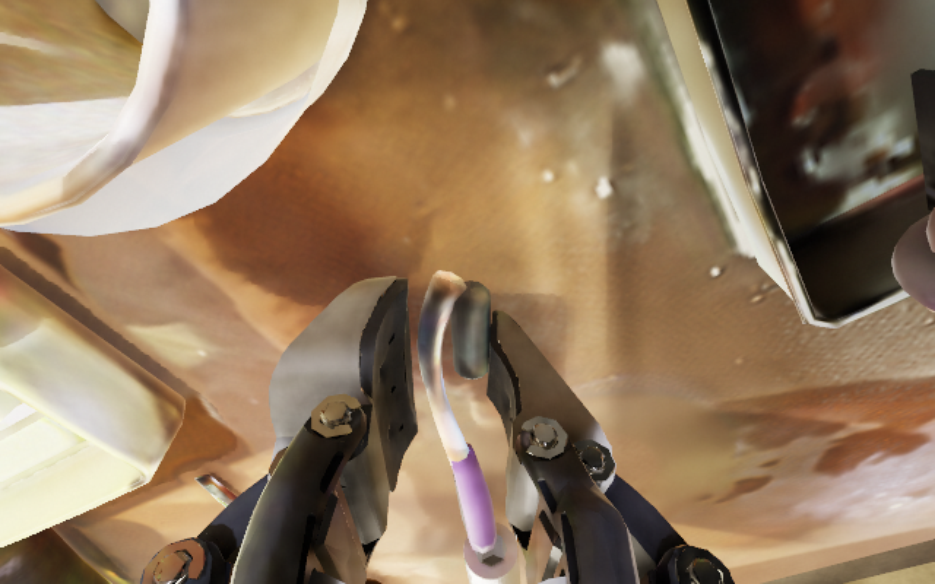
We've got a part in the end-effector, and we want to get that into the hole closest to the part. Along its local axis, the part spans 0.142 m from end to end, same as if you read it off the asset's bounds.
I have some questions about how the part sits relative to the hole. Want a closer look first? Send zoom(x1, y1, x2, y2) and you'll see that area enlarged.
zoom(430, 434, 580, 584)
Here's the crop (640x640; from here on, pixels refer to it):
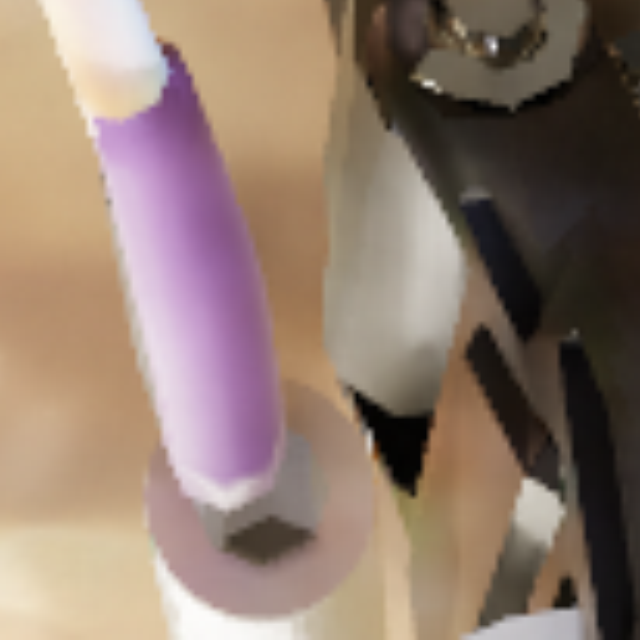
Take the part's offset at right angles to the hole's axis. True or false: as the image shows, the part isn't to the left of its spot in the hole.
False
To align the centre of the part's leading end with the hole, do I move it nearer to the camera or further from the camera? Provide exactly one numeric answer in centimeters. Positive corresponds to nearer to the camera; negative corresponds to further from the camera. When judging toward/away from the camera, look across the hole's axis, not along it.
0.47
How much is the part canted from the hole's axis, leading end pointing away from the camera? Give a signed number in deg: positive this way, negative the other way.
-1
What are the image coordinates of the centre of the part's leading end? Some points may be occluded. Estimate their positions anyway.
(226, 446)
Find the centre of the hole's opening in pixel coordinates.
(260, 490)
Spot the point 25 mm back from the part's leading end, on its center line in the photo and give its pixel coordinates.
(205, 319)
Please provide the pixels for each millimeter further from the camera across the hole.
10.1
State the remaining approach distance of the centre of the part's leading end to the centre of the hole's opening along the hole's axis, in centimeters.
0.07 cm
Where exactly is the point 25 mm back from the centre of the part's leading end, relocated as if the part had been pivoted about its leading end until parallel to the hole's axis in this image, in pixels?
(206, 322)
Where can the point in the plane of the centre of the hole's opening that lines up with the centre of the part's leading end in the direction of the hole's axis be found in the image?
(227, 449)
